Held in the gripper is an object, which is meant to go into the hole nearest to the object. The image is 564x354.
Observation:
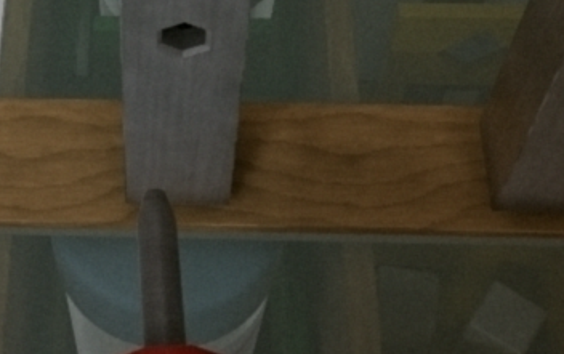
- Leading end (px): [154, 192]
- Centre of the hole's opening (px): [183, 39]
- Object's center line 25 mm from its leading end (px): [165, 352]
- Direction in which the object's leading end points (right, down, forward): [-0.05, -0.83, 0.56]
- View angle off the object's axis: 62.7 deg
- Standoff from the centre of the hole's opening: 24.0 mm
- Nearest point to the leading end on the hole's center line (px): [183, 174]
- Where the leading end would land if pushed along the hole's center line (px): [156, 60]
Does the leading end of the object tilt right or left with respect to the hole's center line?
Left
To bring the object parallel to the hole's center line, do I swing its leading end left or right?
Right
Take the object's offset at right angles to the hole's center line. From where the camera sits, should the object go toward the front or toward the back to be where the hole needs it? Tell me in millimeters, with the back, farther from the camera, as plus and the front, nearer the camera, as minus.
-5.8 mm
